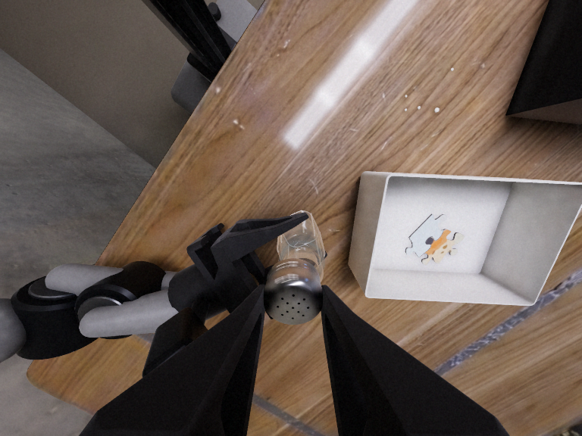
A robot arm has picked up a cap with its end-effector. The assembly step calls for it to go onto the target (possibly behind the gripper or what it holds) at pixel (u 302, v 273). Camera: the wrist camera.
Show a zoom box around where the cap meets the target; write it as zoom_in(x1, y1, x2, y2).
zoom_in(250, 210, 370, 330)
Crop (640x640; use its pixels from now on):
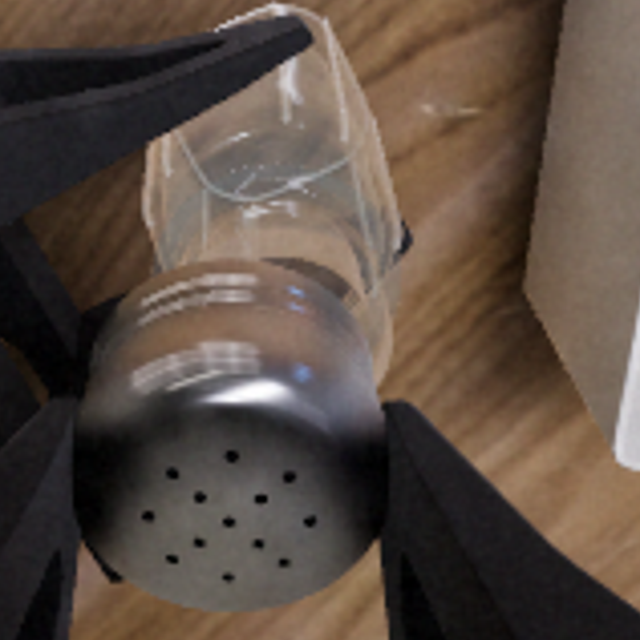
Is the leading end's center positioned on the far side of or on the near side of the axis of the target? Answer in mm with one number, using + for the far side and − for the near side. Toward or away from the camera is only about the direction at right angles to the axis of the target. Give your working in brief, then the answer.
Leading end at [231, 376], target at [281, 340]
Gap along the axis ≈ 15.5 mm
Pushed straight on, it lands at [232, 307]
Its miss has a component of 33.3 px to the near side
Scale that way ≈ 6.57 px/mm
Offset = 33.3 / 6.57 = 5.1 mm
Answer: -5.1
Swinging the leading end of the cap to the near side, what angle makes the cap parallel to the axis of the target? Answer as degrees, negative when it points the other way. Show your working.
If it were straight, the cap would be seen about 34° from end-on
It's seen about 40° from end-on
Its tail end leans 40 - 34 = 6° to the far side, so its leading end points to the near side
Answer: -6
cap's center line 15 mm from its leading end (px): [230, 474]
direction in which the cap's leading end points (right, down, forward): [0.02, -0.37, 0.93]
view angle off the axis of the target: 33°
